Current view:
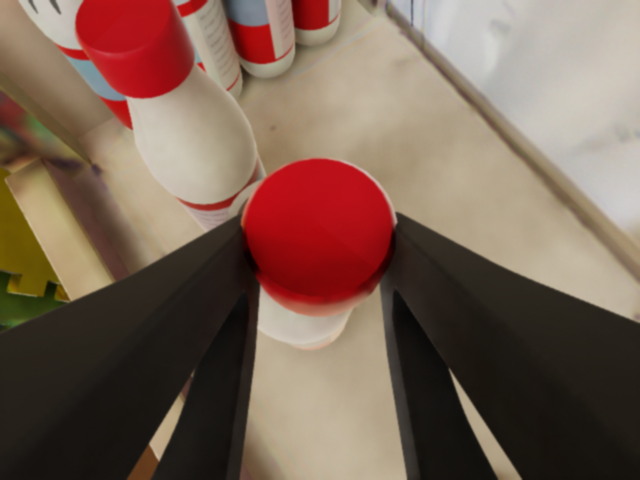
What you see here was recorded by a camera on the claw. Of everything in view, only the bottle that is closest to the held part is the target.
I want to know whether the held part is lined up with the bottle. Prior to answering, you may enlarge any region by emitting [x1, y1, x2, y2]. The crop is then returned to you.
[190, 80, 540, 430]
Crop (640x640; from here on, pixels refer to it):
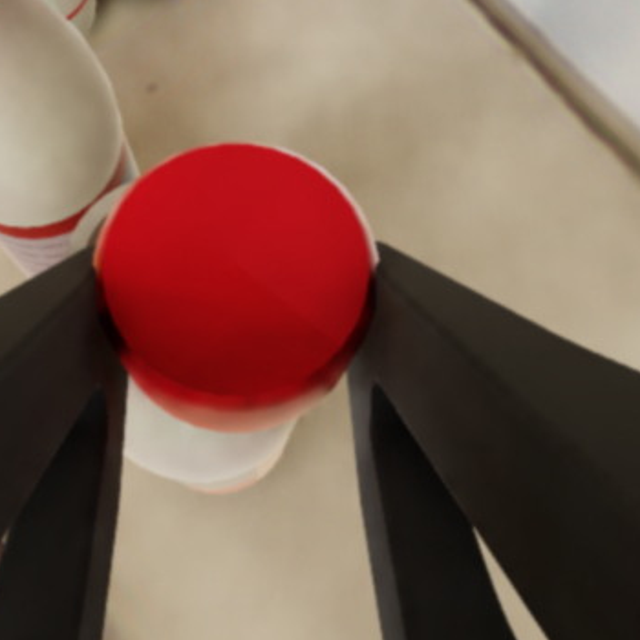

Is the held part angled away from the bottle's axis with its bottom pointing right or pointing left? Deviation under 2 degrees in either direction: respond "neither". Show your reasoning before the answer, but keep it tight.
Bottom at (236, 309)
10 mm back along its center line: (235, 279)
If it were straight, that would be at (234, 278)
The difference has a component of 1.6 px right
At about 11.22 px/mm, that's 1.6 / 11.22 = 0.1 mm
Its upper end leans asin(0.1 / 10) = 1° that way, so its bottom points left
=> neither

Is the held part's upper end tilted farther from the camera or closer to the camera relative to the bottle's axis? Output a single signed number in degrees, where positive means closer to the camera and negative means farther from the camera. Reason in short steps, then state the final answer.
If it were straight, the held part would be seen about 16° from end-on
It's seen about 15° from end-on
Its upper end leans 16 - 15 = 1° closer to the camera, so its bottom points farther from the camera
=> +1

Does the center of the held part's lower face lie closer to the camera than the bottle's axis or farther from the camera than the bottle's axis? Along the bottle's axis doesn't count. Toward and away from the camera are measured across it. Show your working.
Bottom at (236, 309), bottle at (160, 264)
Gap along the axis ≈ 3.2 mm
Pushed straight on, it lands at (237, 317)
Its miss has a component of 69.7 px closer to the camera
Scale that way ≈ 8.84 px/mm
Offset = 69.7 / 8.84 = 7.9 mm
=> closer

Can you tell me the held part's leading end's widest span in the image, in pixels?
246

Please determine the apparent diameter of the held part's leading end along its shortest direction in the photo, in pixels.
235

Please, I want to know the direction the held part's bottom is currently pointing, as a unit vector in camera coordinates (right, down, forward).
[0.00, 0.29, 0.96]
